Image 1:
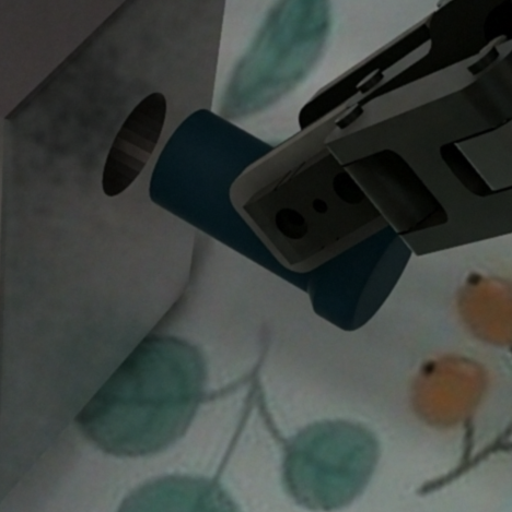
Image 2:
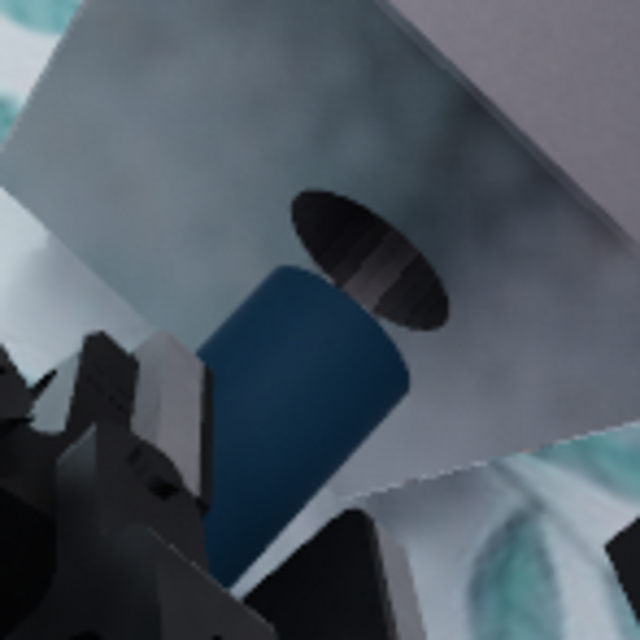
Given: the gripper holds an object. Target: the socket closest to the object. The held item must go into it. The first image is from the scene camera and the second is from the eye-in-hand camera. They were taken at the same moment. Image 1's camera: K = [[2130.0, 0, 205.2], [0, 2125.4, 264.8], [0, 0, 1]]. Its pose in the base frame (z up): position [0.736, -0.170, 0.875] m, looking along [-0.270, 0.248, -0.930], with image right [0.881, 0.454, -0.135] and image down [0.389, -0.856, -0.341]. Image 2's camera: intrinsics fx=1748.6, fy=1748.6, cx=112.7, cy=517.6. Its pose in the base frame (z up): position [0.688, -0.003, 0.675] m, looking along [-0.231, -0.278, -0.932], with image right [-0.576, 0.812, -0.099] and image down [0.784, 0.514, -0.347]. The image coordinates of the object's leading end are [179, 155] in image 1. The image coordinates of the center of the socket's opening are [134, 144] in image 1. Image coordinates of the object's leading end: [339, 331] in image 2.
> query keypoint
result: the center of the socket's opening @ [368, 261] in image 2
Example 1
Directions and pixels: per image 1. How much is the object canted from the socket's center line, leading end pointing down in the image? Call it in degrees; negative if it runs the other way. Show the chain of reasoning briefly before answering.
Leading end at [179, 155]
30 mm back along its center line: [305, 228]
If it were straight, that would be at [309, 223]
The difference has a component of 6.4 px down in the image
At about 5.14 px/mm, that's 6.4 / 5.14 = 1.2 mm
Its rear end leans asin(1.2 / 30) = 2° that way, so its leading end points up in the image
Answer: -2
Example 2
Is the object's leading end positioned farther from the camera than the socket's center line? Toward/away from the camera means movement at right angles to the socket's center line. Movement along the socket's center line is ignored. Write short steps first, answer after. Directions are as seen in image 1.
Image 1: leading end at [179, 155], socket at [134, 144]
Image 2: leading end at [339, 331], socket at [368, 261]
Let g be the gap along the axis, d the offset away from image 1's camera, and s the offset downward in image 1
s ≈ -2.2 mm
In image 1 it looks 8.9 mm out along the axis: 0.94 g + 0.34 d = 8.9
In image 2 it looks 2.7 mm across the axis (right is positive): 0.54 d - 0.84 s = 2.7
Solving: g = 8.9 mm, d = 1.6 mm
Answer: yes
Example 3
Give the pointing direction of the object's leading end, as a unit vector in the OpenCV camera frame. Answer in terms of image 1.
[-0.82, -0.49, 0.30]
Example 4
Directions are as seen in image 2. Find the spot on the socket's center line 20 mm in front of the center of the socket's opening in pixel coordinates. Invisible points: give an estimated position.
[263, 385]
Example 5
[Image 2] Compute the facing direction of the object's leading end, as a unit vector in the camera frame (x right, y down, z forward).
[0.67, -0.72, 0.20]
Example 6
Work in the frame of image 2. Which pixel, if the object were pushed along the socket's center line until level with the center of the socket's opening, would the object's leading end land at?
[385, 276]
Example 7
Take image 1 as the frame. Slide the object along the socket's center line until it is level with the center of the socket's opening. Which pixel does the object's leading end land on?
[142, 136]
